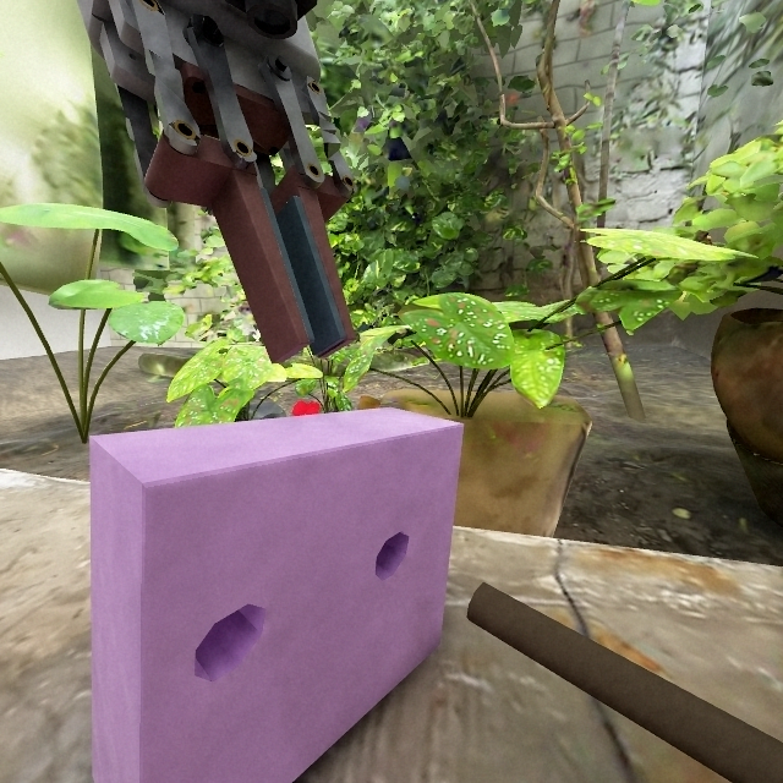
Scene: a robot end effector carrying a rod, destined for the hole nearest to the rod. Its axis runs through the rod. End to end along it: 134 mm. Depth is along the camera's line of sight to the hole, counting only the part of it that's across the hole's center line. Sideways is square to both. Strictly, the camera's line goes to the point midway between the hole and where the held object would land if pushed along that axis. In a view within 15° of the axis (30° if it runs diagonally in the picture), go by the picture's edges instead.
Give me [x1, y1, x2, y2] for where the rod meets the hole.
[340, 410, 670, 740]
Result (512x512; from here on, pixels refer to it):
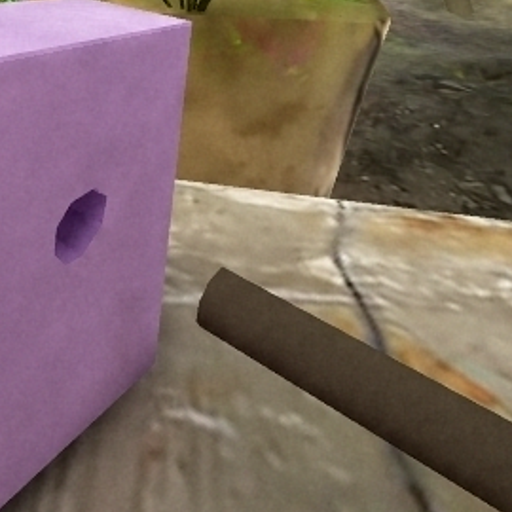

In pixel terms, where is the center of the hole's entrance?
(81, 225)

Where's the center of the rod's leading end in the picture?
(212, 295)

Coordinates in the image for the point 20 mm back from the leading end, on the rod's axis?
(320, 357)

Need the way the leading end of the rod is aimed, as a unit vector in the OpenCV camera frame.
[-0.77, -0.19, 0.61]

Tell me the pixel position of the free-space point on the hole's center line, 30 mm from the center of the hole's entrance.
(200, 291)

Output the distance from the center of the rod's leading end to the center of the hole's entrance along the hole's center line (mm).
32.4

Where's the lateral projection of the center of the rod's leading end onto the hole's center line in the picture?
(211, 297)

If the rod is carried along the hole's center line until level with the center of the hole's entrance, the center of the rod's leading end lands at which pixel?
(82, 223)

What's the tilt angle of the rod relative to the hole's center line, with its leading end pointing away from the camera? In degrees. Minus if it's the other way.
-3

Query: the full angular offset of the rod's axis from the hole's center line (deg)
3
